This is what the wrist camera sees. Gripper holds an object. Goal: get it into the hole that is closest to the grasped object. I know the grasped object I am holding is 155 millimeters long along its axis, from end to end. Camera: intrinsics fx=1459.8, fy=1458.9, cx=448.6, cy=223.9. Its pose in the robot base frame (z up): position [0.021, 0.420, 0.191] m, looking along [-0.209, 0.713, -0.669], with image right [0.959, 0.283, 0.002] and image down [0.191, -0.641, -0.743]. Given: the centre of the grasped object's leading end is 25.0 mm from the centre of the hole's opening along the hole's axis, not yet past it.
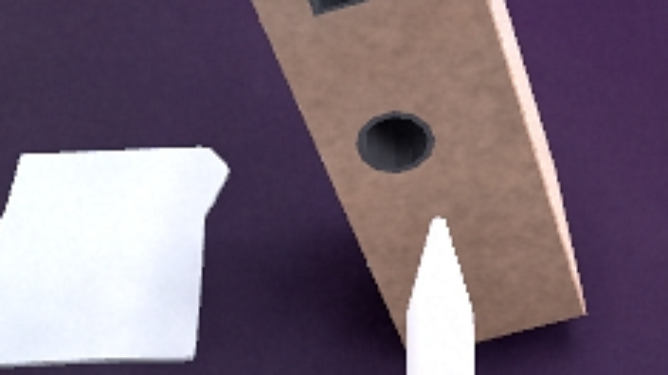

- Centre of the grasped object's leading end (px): (438, 219)
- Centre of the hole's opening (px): (395, 142)
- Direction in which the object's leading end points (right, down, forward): [-0.02, -0.82, 0.58]
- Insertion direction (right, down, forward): [-0.09, -0.67, 0.74]
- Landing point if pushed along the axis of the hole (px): (424, 107)

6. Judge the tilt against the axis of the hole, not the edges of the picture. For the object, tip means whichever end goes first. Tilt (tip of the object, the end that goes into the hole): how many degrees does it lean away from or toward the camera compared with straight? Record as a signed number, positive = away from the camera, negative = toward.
-13°

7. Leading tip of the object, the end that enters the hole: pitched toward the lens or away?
Toward the lens

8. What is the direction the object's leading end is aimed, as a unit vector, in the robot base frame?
[-0.29, 0.93, 0.22]

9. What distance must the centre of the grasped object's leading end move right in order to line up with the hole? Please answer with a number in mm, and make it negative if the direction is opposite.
-5.0

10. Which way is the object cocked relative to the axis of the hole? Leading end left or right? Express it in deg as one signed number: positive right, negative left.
+5

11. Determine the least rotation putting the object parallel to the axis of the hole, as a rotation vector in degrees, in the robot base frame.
[-12, -5, 4]

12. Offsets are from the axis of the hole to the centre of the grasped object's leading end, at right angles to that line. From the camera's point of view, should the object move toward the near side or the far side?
Toward the far side.

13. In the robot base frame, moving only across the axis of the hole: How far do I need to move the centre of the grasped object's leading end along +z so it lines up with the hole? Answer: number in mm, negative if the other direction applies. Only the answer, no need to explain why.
-6.4
